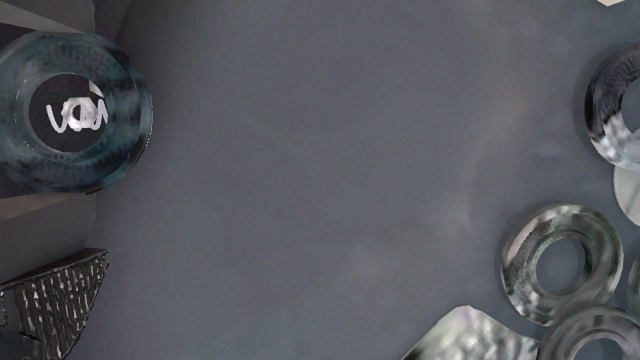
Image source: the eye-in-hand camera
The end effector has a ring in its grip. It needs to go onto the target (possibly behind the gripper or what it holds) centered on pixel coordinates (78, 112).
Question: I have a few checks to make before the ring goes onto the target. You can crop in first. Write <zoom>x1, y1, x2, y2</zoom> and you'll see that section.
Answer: <zoom>0, 0, 240, 240</zoom>
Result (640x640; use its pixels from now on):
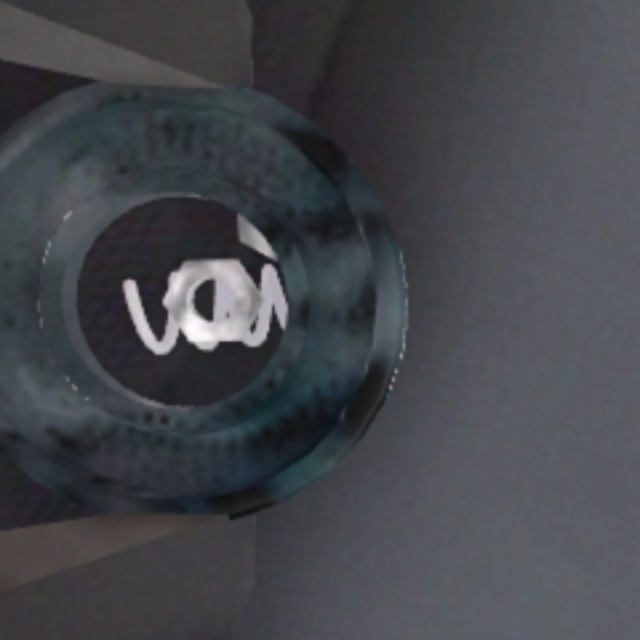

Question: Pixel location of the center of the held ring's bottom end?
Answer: (187, 302)

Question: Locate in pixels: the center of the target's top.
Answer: (210, 298)

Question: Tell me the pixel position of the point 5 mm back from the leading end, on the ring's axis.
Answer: (175, 301)

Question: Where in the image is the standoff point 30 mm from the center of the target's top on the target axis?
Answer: (158, 299)

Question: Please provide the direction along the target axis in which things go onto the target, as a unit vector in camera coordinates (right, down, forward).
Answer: [-0.21, -0.10, 0.97]

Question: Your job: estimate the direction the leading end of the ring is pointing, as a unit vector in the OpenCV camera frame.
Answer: [-0.14, -0.08, 0.99]

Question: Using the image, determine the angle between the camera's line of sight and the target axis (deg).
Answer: 9

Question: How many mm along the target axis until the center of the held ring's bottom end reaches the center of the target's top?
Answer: Can't tell exactly from nearly end-on: probably 0 to 21 mm. A side view would settle it.

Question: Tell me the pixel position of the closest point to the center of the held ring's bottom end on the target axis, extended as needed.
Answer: (204, 299)

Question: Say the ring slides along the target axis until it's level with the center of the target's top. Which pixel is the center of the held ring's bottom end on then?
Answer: (193, 302)

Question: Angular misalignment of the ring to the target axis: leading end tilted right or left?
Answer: Right

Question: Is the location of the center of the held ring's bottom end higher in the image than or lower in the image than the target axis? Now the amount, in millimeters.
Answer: 0.4 mm lower

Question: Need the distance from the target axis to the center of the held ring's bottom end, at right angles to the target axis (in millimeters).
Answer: 1.8
